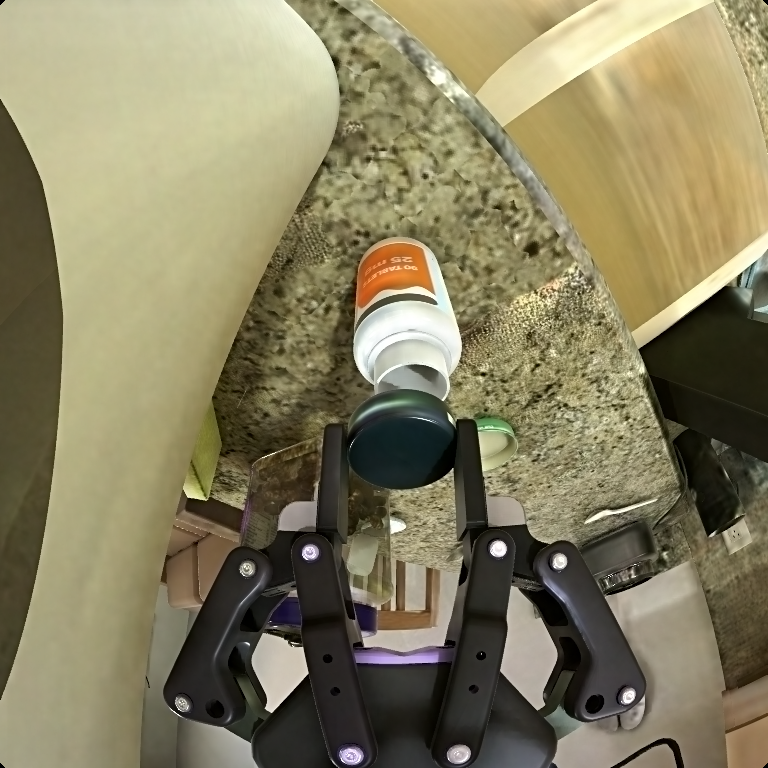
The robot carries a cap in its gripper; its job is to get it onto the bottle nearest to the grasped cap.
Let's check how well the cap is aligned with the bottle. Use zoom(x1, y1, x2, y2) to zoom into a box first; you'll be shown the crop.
zoom(300, 280, 510, 490)
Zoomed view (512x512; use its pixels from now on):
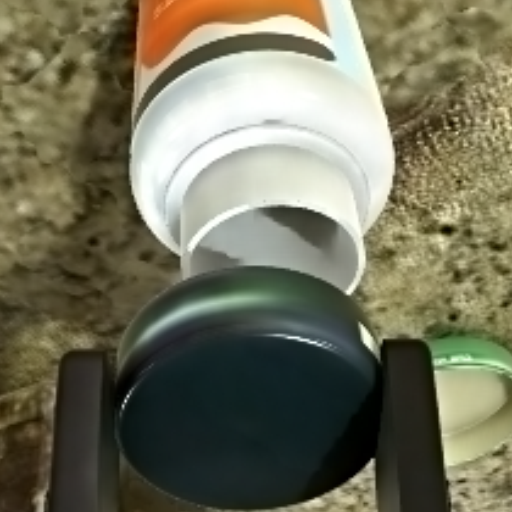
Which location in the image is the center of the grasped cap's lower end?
(248, 367)
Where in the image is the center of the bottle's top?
(274, 268)
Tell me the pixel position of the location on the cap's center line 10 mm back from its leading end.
(252, 415)
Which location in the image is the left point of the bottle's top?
(181, 277)
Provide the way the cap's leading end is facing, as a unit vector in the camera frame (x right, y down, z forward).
[-0.01, -0.61, 0.79]
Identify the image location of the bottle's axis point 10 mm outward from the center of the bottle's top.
(278, 312)
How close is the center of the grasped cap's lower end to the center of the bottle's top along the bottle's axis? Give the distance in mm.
22.4 mm
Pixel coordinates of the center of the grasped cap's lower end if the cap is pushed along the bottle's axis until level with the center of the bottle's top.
(240, 261)
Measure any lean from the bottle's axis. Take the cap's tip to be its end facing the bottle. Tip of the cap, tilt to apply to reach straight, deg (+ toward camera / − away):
8.0°
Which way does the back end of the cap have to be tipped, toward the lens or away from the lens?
Away from the lens
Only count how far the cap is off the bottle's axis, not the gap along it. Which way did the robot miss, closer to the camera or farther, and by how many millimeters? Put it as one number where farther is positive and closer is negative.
-2.5 mm
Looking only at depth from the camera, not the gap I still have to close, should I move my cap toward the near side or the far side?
Toward the far side.
